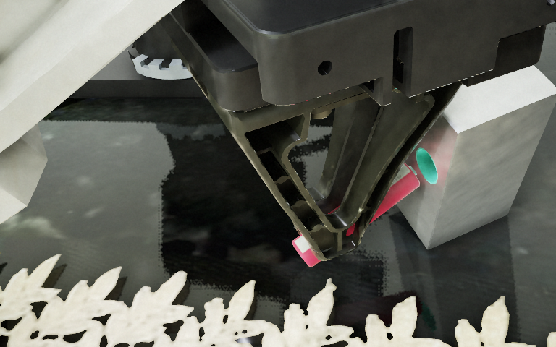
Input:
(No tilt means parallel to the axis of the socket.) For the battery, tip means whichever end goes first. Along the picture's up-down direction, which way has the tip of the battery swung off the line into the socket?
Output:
Upward
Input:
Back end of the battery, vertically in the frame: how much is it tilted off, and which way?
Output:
14.7°, down
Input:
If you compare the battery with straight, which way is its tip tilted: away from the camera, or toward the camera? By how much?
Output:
Toward the camera, 13.2 degrees
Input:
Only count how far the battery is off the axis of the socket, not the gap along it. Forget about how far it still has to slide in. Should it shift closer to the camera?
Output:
Yes
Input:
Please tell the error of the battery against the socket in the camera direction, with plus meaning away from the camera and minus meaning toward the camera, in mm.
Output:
+6 mm
